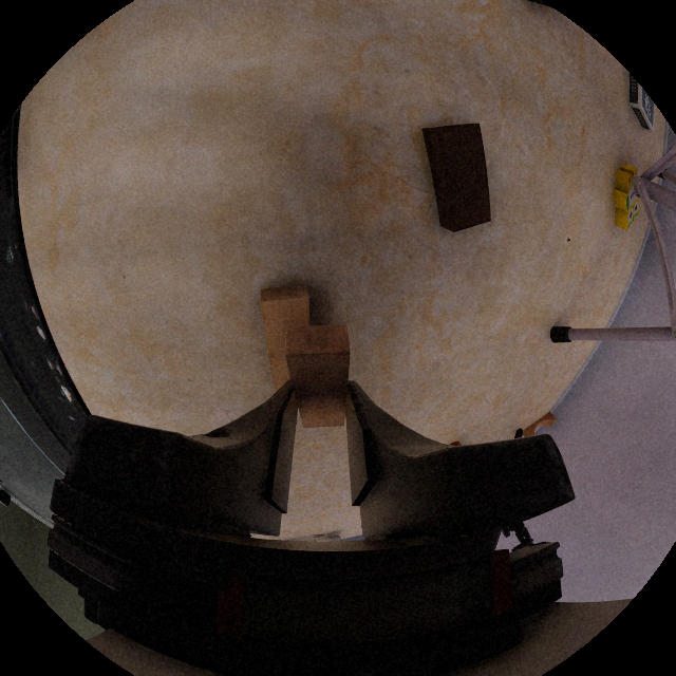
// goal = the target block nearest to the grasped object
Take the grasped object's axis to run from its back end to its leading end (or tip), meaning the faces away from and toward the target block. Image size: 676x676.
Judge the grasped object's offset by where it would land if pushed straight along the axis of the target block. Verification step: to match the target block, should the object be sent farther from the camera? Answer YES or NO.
YES
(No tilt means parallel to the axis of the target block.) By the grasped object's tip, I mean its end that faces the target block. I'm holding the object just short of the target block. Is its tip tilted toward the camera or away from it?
Toward the camera.
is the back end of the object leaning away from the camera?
yes
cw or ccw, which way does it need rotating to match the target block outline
cw
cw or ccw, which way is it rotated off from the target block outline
ccw
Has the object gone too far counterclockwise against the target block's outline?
Yes
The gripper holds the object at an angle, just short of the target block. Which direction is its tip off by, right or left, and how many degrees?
Right, 11 degrees
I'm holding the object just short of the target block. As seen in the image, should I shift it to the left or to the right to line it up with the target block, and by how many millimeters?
To the left, 14.1 mm
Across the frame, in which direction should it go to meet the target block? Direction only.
left
